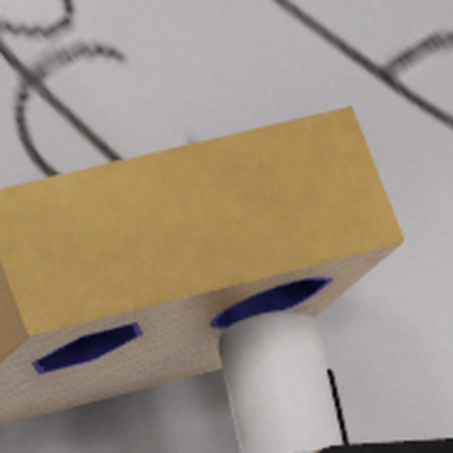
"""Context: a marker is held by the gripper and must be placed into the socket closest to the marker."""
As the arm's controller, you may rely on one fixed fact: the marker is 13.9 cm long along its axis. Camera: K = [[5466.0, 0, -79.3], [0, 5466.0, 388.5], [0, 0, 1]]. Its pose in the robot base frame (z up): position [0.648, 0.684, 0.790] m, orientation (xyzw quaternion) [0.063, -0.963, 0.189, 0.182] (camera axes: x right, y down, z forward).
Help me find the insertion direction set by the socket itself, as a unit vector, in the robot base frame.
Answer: [0.42, -0.91, 0.00]

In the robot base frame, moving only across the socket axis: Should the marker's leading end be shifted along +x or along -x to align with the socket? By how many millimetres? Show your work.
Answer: Move right ≈ 2.2 mm, along [-0.77, -0.36, 0.53]
Move to the far side ≈ -2.8 mm, along [-0.48, -0.22, -0.85]
x: 2.2 × -0.77 + -2.8 × -0.48 = -0.4 mm
Final answer: -x, 0.4 mm

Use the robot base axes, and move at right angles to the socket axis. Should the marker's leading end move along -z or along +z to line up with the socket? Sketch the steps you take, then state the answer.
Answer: Move right ≈ 2.2 mm, along [-0.77, -0.36, 0.53]
Move to the far side ≈ -2.8 mm, along [-0.48, -0.22, -0.85]
z: 2.2 × 0.53 + -2.8 × -0.85 = 3.5 mm
Final answer: +z

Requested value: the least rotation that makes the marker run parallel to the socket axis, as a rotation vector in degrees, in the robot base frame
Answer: [-1, 0, 10]

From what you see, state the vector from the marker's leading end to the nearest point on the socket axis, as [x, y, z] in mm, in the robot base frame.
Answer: [-0.4, -0.2, 3.5]

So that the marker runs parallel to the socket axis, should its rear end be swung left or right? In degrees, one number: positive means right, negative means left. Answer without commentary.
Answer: 8

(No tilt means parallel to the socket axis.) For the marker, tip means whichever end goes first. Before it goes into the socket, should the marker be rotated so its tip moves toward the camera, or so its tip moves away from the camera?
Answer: It should be rotated so its tip moves toward the camera.

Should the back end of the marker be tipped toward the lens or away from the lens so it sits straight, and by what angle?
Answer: Away from the lens, 6°

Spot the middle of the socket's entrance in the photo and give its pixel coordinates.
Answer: (271,302)

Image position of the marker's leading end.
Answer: (266,325)

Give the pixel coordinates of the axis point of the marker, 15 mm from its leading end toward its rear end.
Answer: (284,410)

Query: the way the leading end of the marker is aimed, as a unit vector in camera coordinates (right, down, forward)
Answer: [-0.18, -0.93, 0.31]

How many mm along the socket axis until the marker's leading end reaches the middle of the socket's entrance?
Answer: 2.8 mm

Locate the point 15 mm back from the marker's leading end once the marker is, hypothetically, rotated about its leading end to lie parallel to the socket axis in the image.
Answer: (298,408)

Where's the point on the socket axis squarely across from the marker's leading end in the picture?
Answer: (277,317)

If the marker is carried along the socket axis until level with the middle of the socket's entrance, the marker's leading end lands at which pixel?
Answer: (260,310)

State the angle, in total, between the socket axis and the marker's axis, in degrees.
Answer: 10 deg
